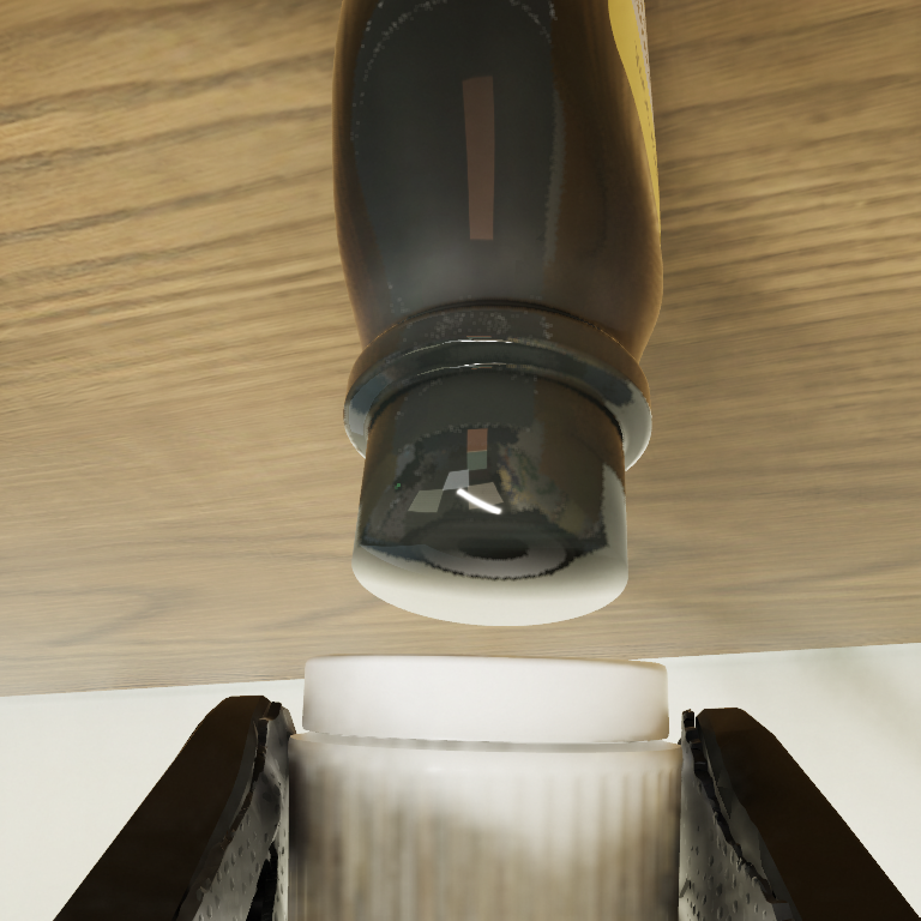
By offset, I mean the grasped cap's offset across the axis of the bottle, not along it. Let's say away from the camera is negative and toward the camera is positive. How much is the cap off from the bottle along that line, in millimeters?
+1.8 mm
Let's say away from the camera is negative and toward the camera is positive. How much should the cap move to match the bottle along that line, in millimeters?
-1.8 mm
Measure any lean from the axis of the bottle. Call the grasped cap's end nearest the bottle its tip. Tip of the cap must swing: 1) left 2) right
2
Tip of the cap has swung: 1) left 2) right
1
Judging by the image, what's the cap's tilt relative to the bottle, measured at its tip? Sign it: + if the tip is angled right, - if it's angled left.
-2.0°
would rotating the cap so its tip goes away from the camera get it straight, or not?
yes
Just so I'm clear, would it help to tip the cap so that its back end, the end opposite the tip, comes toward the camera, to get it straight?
Yes
